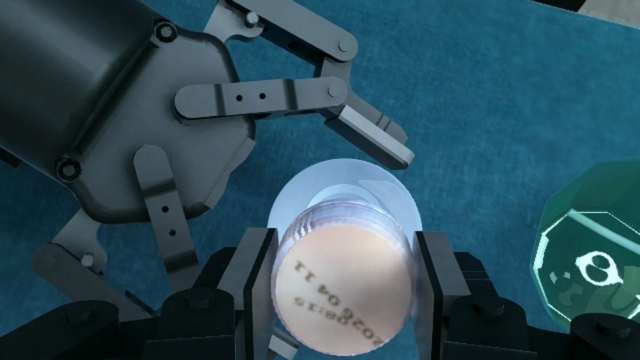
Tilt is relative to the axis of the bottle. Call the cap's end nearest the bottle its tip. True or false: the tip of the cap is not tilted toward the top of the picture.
False
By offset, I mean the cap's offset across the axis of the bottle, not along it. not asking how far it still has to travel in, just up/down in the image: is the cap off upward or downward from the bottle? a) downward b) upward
a
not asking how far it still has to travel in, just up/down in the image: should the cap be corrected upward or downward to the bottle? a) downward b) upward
b
